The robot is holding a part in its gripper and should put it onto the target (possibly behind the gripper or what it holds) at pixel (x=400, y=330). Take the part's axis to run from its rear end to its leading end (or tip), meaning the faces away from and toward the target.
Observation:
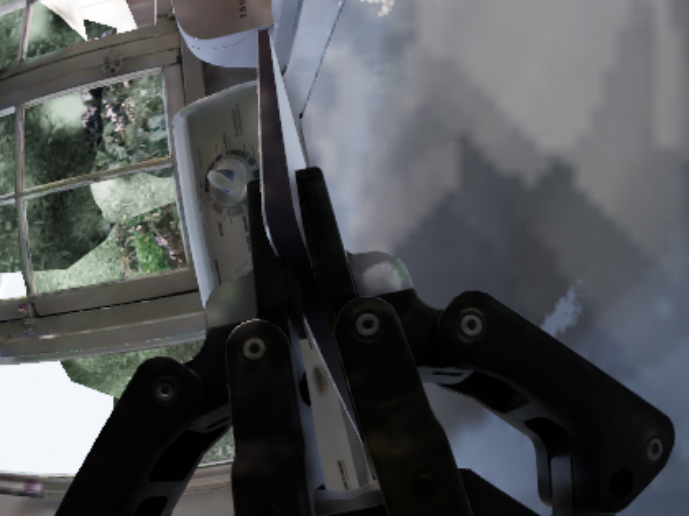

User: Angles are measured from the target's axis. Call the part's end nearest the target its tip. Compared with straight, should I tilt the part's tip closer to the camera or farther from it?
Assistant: Farther from the camera.
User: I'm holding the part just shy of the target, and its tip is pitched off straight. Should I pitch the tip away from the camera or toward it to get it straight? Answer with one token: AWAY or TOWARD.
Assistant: AWAY
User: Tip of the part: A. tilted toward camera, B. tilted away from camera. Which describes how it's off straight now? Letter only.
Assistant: A
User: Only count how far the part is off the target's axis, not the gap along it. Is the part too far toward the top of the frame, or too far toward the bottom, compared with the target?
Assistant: Too far toward the top
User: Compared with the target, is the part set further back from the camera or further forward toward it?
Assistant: Further forward
